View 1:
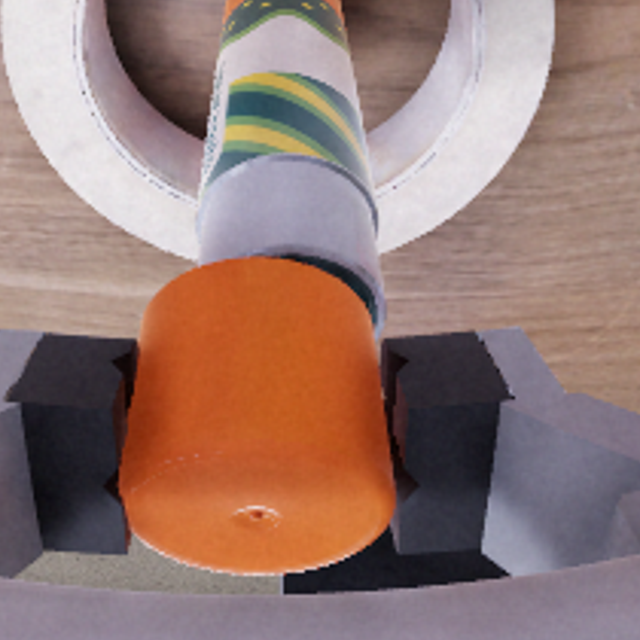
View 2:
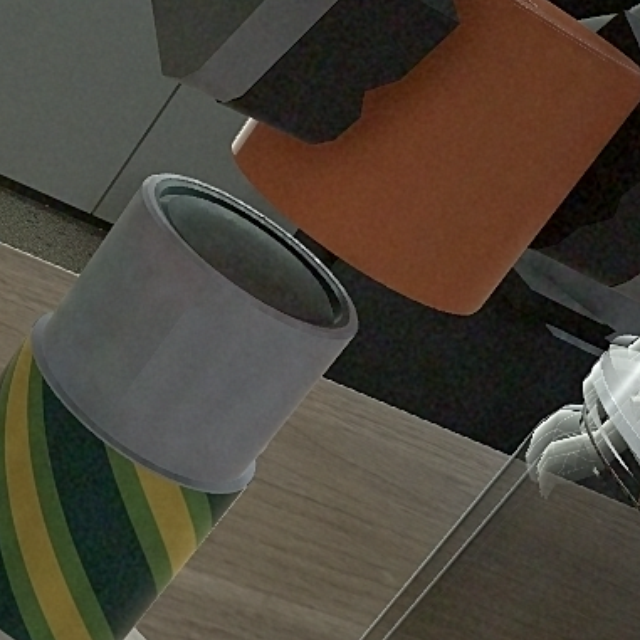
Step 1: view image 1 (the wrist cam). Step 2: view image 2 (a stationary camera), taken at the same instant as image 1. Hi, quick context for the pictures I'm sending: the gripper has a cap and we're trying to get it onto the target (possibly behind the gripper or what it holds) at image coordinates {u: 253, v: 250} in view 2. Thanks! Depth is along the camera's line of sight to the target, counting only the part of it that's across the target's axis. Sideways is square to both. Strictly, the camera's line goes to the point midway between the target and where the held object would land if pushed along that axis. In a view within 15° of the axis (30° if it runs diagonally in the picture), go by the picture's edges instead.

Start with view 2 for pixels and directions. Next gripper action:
Move the cap 6 mm left and 1 mm away from the camera. Then slide it straight on.
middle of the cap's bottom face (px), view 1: (256, 340)
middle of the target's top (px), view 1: (289, 320)
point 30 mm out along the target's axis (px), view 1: (293, 520)
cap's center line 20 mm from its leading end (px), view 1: (256, 484)
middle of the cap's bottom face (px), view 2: (354, 223)
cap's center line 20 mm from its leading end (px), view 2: (489, 36)
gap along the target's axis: 8 mm
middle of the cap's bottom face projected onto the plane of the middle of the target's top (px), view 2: (301, 292)
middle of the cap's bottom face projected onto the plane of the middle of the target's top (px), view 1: (257, 293)

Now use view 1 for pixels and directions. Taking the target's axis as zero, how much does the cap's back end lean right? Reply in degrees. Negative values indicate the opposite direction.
+1
